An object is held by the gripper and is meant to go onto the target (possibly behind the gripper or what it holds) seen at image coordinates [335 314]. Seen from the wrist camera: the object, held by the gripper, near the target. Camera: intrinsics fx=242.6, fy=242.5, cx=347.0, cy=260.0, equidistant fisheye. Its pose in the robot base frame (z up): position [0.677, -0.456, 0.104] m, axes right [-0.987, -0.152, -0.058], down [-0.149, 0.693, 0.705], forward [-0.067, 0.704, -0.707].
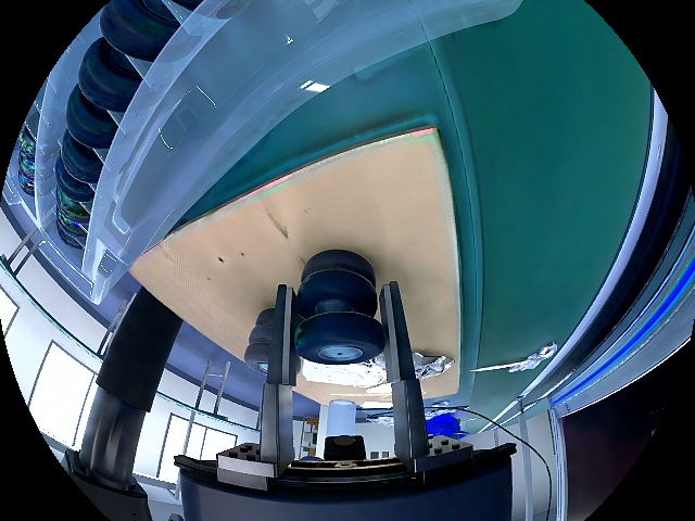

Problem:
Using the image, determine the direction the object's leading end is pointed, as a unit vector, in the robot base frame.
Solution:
[0.12, -0.06, -0.99]
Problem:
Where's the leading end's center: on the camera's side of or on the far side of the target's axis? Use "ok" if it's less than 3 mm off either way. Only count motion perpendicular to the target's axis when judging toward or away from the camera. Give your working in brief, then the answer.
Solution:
Leading end at (339, 328), target at (335, 314)
Gap along the axis ≈ 9.2 mm
Pushed straight on, it lands at (340, 313)
Its miss has a component of 1.8 px towards the camera
Scale that way ≈ 1.01 px/mm
Offset = 1.8 / 1.01 = 1.8 mm
So: ok
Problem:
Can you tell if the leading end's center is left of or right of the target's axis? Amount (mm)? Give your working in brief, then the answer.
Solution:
Leading end at (339, 328), target at (335, 314)
Gap along the axis ≈ 9.2 mm
Pushed straight on, it lands at (340, 313)
Its miss has a component of 4.8 px right
Scale that way ≈ 1.91 px/mm
Offset = 4.8 / 1.91 = 2.5 mm
So: 2.5 mm right
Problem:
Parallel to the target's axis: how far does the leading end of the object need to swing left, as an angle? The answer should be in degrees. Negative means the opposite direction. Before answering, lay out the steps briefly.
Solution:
Leading end at (339, 328)
10 mm back along its center line: (340, 347)
If it were straight, that would be at (337, 346)
The difference has a component of 2.4 px right
At about 2.09 px/mm, that's 2.4 / 2.09 = 1.1 mm
Its rear end leans asin(1.1 / 10) = 6° that way, so its leading end points left
So: -6
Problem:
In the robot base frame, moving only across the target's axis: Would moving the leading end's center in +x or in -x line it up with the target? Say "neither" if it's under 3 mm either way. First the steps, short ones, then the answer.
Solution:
Move right ≈ -2.5 mm, along [-1.00, -0.07, 0.00]
Move away from the camera ≈ 1.8 mm, along [-0.07, 1.00, 0.00]
x: -2.5 × -1.0 + 1.8 × -0.07 = 2.4 mm
So: neither
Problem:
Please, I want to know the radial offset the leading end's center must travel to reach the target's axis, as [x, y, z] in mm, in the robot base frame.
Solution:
[2.4, 2.0, 0.0]
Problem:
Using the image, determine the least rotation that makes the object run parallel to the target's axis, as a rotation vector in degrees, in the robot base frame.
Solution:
[4, 7, 0]
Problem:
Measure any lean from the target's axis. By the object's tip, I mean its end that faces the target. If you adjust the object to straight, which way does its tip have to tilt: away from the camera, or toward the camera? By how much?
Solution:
Away from the camera, 4 degrees
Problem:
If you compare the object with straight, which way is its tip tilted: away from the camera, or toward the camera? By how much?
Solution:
Toward the camera, 4 degrees
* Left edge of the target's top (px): (298, 310)
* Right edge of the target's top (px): (372, 317)
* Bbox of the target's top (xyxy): [299, 291, 373, 332]
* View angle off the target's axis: 58°
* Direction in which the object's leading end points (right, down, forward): [-0.05, -0.76, 0.65]
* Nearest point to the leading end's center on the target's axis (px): (334, 329)
